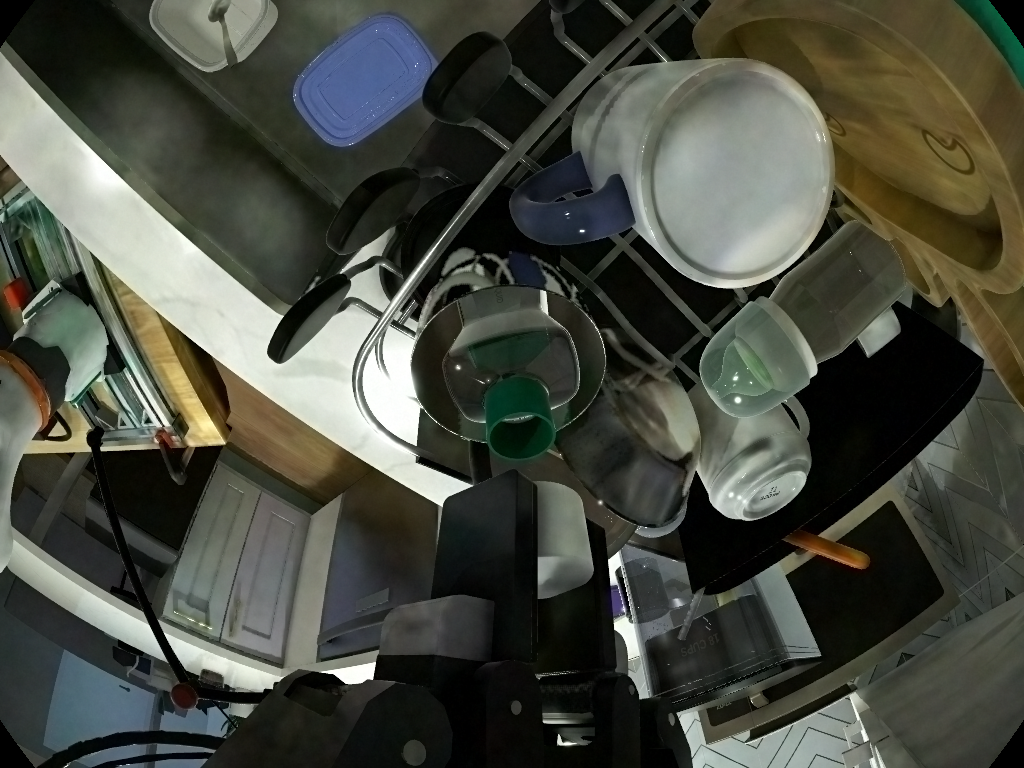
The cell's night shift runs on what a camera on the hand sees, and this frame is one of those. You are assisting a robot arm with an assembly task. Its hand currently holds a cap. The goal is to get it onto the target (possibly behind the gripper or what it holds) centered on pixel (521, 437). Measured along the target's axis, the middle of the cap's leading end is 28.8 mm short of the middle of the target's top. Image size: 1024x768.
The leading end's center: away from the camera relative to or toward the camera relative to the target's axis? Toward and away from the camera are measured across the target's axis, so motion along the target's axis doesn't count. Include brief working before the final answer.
Leading end at (533, 510), target at (521, 437)
Gap along the axis ≈ 28.8 mm
Pushed straight on, it lands at (520, 425)
Its miss has a component of 12.4 px toward the camera
Scale that way ≈ 2.44 px/mm
Offset = 12.4 / 2.44 = 5.1 mm
So: Toward
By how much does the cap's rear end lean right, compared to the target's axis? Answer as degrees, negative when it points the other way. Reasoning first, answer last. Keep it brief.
Leading end at (533, 510)
10 mm back along its center line: (536, 547)
If it were straight, that would be at (538, 547)
The difference has a component of 2.0 px left
At about 4.55 px/mm, that's 2.0 / 4.55 = 0.4 mm
Its rear end leans asin(0.4 / 10) = 2° that way, so its leading end points right
So: -2
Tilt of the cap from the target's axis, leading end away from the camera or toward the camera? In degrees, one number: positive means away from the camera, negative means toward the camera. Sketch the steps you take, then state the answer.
Leading end at (533, 510)
10 mm back along its center line: (536, 547)
If it were straight, that would be at (538, 547)
The difference has a component of 0.2 px toward the camera
At about 2.1 px/mm, that's 0.2 / 2.1 = 0.1 mm
Its rear end leans asin(0.1 / 10) = 1° that way, so its leading end points away from the camera
So: 1
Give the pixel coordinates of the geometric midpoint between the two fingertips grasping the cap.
(533, 514)
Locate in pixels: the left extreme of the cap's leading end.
(483, 515)
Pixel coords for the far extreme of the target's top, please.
(524, 460)
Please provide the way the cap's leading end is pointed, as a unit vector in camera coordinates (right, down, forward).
[-0.04, -0.63, 0.78]
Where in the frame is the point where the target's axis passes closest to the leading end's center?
(533, 522)
